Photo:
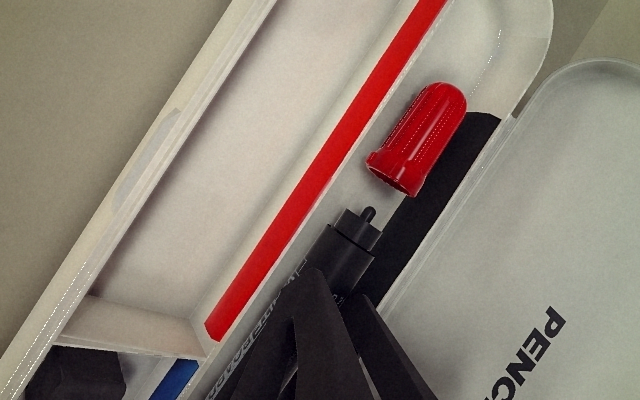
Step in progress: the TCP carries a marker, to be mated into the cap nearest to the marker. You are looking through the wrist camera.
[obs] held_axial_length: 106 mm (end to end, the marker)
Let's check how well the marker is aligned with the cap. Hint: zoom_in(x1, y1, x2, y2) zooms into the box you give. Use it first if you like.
zoom_in(270, 150, 430, 310)
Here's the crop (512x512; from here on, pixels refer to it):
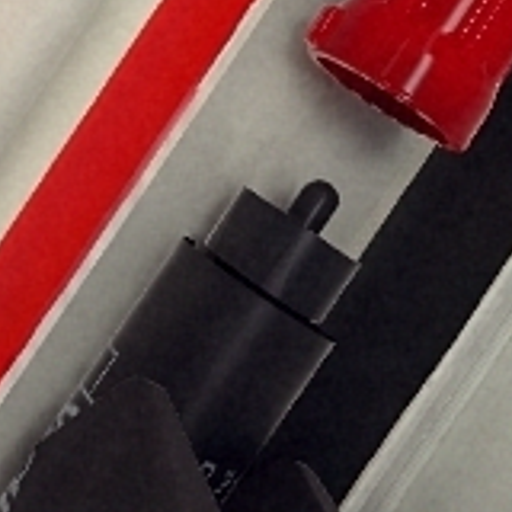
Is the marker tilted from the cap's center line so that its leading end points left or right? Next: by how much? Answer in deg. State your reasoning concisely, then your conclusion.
Leading end at (330, 182)
20 mm back along its center line: (214, 350)
If it were straight, that would be at (215, 351)
The difference has a component of 1.6 px left
At about 10.27 px/mm, that's 1.6 / 10.27 = 0.2 mm
Its back end leans asin(0.2 / 20) = 1° that way, so its leading end points right
=> 1° right
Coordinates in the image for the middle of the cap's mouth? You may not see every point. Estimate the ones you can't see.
(382, 100)
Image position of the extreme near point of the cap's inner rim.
(387, 91)
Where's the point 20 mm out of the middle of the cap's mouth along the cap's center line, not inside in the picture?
(265, 272)
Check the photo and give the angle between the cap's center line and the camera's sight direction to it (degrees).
83
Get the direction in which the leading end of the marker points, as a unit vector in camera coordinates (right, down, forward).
[0.57, -0.82, -0.02]
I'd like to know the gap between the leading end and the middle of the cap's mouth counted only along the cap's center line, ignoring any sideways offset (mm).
9.3
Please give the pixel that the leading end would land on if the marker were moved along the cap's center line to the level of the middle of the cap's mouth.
(384, 104)
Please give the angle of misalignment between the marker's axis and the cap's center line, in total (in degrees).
0
